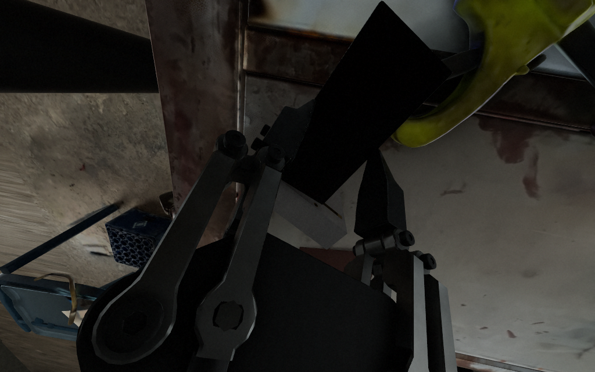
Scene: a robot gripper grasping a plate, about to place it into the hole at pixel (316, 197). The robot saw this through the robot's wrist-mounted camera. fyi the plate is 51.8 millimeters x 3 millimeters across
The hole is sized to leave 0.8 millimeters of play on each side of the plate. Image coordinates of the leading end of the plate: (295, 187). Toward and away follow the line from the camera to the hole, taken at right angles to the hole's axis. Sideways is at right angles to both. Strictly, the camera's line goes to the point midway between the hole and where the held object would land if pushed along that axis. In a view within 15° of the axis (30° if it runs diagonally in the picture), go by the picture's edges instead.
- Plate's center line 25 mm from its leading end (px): (315, 164)
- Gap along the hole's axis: 5 mm
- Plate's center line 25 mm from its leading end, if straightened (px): (317, 164)
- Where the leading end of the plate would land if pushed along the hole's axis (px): (291, 192)
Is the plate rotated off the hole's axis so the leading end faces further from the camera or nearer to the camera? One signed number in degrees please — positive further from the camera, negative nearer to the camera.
6.3
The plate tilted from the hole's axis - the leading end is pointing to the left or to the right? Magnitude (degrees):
2.8° right
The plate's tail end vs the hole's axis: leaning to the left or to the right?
Left
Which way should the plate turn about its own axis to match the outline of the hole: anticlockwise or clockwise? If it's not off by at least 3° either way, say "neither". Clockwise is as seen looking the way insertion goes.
Clockwise
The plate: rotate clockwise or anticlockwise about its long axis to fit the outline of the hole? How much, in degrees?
5.7° clockwise
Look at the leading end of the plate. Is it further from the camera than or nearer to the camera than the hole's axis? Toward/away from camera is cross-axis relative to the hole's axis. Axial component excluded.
Nearer
